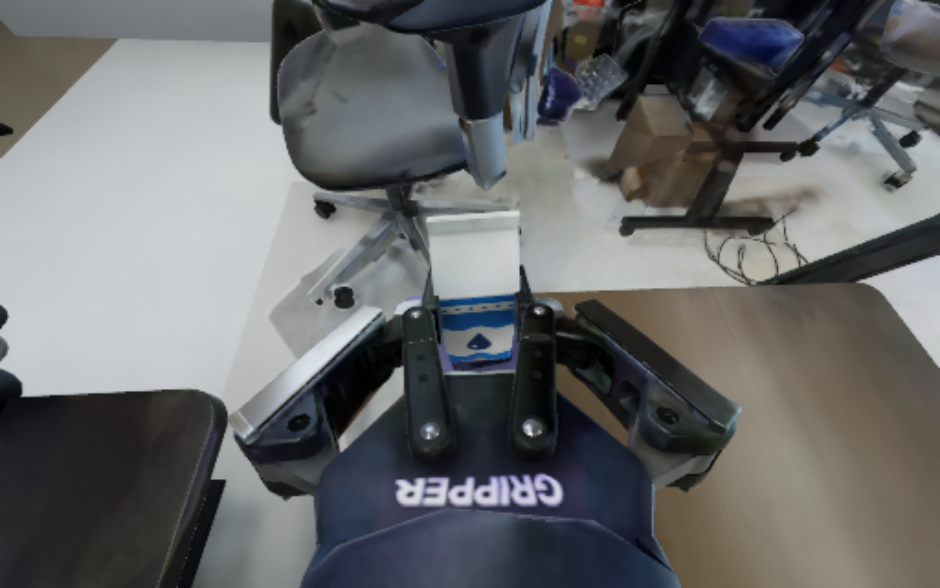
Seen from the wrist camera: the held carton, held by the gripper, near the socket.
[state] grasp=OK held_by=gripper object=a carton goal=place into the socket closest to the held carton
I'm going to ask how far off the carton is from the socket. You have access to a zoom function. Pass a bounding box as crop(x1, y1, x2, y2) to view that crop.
crop(340, 140, 620, 420)
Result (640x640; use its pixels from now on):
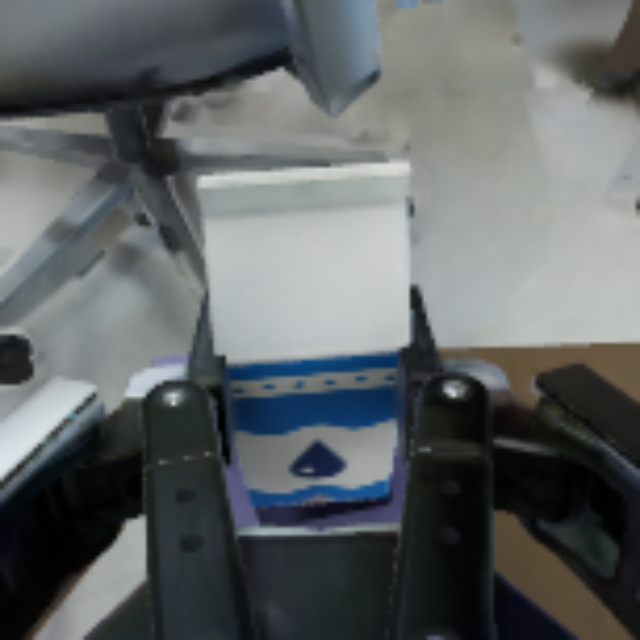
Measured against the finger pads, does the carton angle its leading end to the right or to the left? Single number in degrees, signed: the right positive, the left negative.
0
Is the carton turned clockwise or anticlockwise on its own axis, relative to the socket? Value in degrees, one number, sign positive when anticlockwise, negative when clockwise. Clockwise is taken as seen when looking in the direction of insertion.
-8
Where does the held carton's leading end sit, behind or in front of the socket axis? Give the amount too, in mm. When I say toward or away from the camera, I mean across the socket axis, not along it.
2.0 mm in front
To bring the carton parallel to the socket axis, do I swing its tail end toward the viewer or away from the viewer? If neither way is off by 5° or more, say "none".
none
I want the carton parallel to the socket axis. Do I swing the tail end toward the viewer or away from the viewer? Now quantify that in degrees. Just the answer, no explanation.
3° toward
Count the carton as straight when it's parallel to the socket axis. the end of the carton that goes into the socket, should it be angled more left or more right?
left
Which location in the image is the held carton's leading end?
[315, 443]
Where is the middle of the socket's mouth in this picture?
[313, 453]
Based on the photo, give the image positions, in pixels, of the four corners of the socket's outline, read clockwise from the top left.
[236, 405], [362, 383], [395, 504], [259, 530]
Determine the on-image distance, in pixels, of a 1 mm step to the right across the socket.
3.3
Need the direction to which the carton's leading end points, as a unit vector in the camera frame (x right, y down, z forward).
[0.04, 0.55, 0.84]
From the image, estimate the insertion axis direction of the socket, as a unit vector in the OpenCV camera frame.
[-0.03, 0.50, 0.87]
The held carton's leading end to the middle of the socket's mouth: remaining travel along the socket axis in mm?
Unclear from this far: probably 0 to 22 mm. A closer look would help.
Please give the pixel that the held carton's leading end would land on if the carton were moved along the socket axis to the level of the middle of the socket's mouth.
[313, 459]
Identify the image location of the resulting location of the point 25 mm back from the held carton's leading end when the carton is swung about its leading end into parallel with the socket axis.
[320, 406]
